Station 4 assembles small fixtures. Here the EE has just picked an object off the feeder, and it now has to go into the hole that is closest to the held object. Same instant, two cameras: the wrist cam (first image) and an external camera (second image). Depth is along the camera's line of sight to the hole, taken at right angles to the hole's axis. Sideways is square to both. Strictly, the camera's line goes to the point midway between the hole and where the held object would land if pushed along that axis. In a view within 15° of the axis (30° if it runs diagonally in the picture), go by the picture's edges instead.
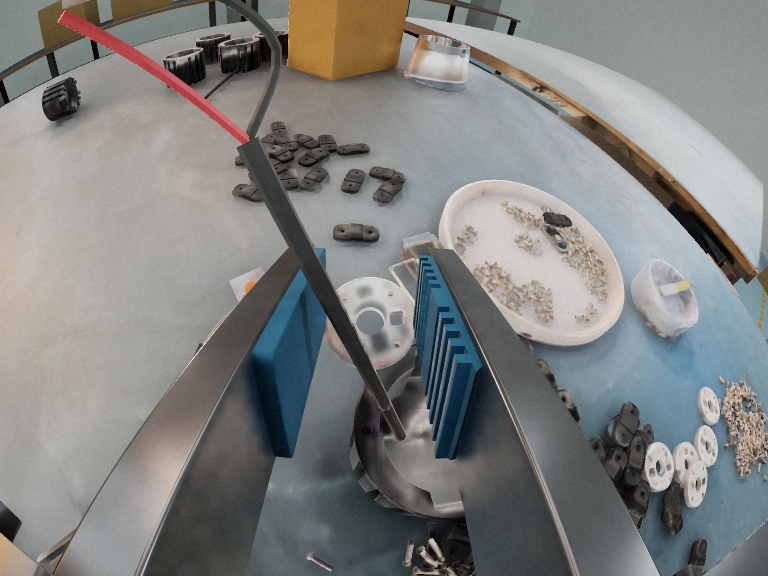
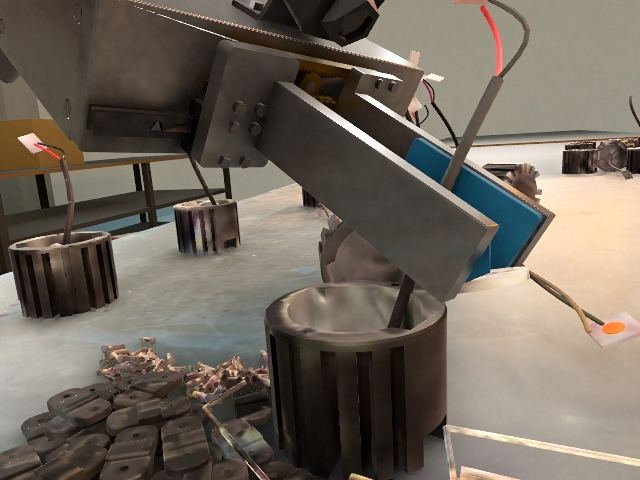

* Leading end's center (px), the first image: (370, 323)
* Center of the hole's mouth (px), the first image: (451, 424)
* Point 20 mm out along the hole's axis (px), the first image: (481, 401)
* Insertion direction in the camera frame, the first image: [-0.13, 0.59, 0.79]
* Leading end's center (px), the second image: (480, 285)
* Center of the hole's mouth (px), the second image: (354, 305)
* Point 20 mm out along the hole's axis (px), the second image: (350, 236)
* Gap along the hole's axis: 5 mm
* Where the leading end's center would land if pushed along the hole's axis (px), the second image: (480, 301)
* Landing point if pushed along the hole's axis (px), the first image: (368, 331)
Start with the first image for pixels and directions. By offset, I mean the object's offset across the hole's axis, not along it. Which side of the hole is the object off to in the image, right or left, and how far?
Left, 32 mm
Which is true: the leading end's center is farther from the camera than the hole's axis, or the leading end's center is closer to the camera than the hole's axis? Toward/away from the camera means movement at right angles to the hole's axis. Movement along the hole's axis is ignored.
Farther
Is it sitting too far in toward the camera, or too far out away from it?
Too far out away from it
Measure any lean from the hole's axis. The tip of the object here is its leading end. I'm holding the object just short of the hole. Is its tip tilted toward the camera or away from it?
Away from the camera.
